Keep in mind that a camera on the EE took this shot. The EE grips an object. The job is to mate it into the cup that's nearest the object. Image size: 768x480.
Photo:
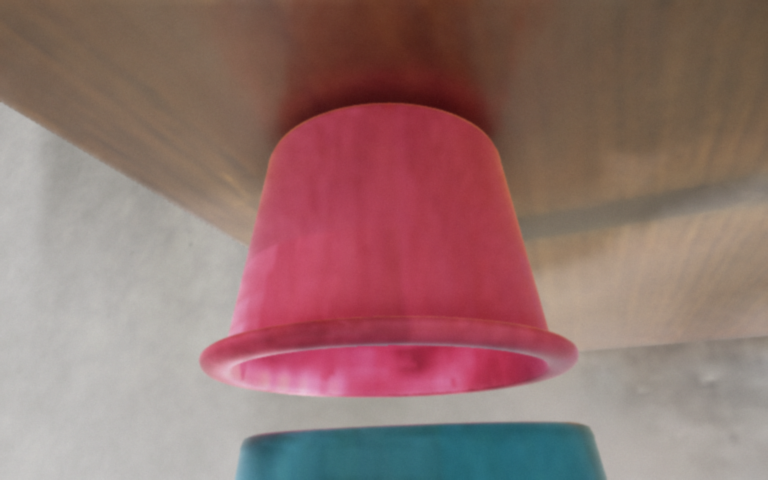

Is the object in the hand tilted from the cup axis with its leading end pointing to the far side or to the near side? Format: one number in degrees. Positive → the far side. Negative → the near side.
-1

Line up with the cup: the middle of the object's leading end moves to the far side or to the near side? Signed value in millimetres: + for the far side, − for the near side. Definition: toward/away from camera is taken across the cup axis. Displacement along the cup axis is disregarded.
9.7

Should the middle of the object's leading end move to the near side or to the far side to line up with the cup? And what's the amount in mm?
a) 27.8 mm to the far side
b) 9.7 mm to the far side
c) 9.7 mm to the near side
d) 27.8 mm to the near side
b

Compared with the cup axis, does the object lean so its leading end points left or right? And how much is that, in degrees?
1 degree left

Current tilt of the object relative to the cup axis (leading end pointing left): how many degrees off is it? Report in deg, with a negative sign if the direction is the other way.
1
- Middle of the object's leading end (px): (414, 431)
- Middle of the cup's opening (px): (388, 378)
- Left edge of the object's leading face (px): (248, 437)
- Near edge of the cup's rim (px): (383, 346)
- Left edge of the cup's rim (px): (235, 381)
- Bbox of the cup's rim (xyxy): [228, 346, 544, 395]

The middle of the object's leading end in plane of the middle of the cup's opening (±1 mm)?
No
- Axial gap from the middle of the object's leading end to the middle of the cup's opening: 10.3 mm
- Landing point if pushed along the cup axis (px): (411, 369)
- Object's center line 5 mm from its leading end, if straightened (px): (415, 463)
